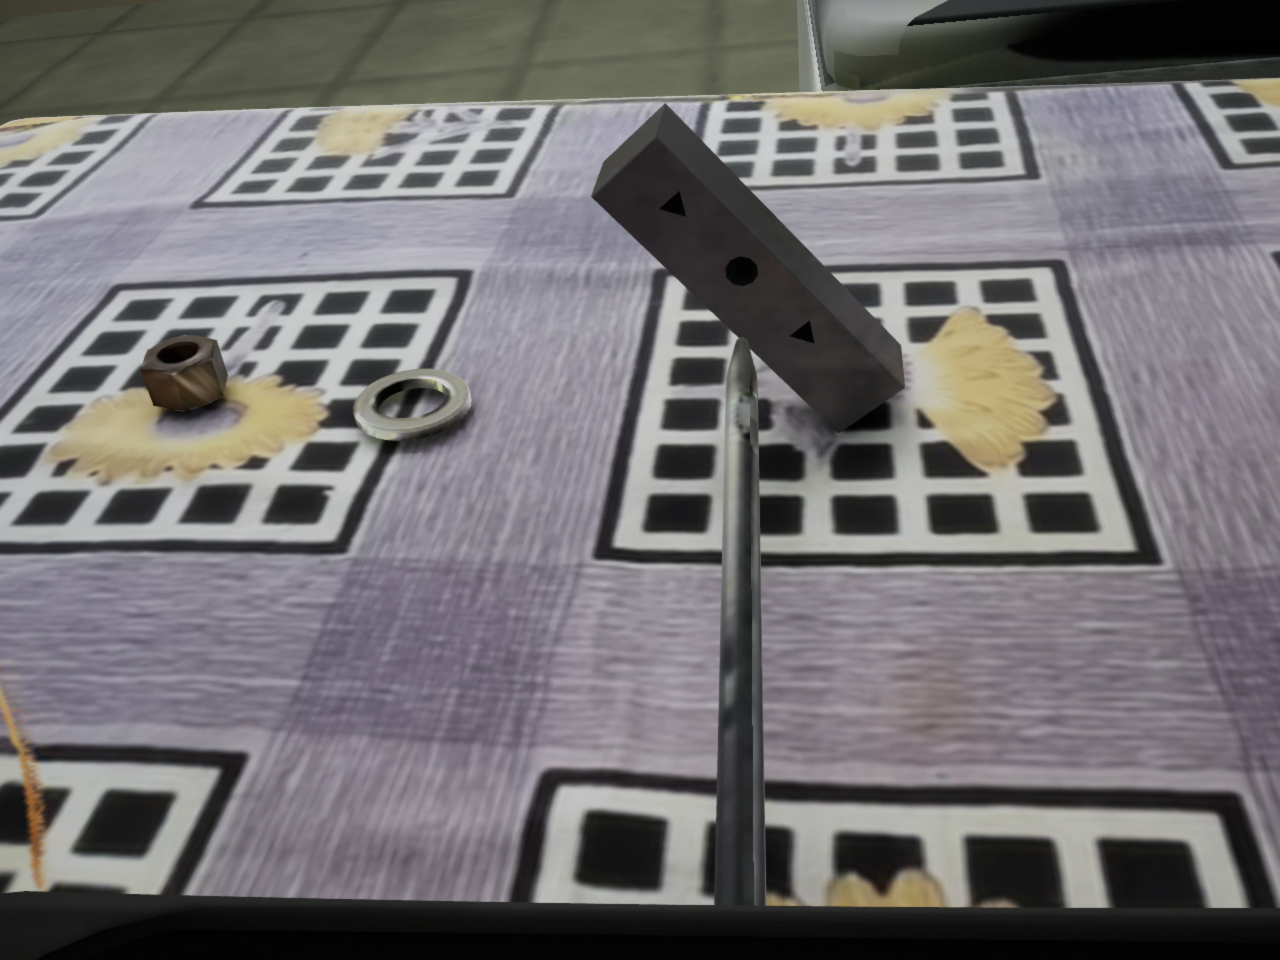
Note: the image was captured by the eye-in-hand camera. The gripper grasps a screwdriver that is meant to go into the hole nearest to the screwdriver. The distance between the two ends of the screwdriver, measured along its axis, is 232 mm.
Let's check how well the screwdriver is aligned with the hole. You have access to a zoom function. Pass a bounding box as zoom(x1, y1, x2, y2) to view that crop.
zoom(620, 250, 810, 440)
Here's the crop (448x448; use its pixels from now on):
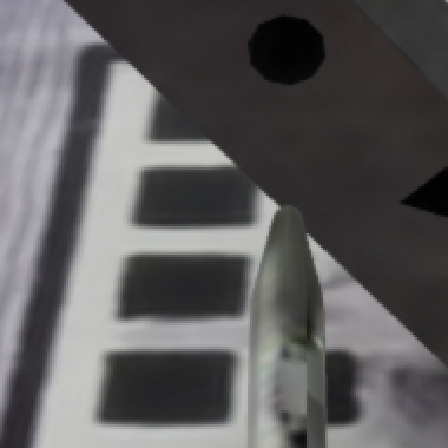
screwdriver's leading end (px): x=287, y=217
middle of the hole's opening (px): x=286, y=50
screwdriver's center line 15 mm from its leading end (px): x=284, y=309
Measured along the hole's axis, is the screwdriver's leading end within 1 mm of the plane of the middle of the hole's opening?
no
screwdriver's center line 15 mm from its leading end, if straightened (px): x=277, y=310
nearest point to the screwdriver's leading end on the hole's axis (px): x=270, y=191
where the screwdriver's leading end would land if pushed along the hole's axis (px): x=302, y=75
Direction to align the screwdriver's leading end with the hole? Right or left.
left
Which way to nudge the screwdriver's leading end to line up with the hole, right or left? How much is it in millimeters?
1.8 mm left
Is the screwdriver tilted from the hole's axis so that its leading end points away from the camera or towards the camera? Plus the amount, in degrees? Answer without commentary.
1 deg away
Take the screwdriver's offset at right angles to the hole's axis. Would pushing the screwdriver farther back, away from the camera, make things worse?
Yes
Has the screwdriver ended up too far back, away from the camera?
Yes
